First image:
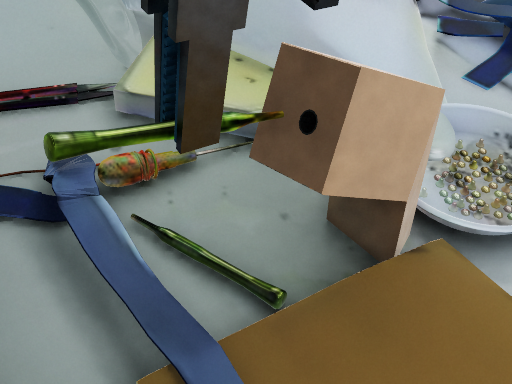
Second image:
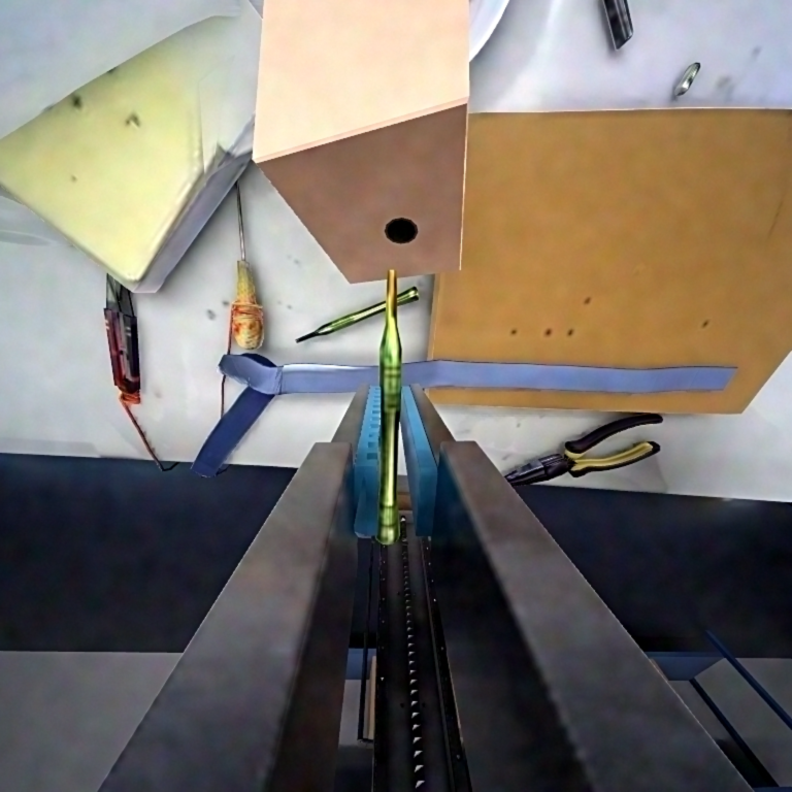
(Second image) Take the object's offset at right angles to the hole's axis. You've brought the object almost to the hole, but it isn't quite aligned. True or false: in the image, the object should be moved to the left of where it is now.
False
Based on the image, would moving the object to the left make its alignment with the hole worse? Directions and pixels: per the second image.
Yes
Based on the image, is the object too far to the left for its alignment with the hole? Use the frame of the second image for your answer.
Yes
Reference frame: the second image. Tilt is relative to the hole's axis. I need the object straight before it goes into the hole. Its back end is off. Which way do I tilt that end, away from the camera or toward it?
Toward the camera.
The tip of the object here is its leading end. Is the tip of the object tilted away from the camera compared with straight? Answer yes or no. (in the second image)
no
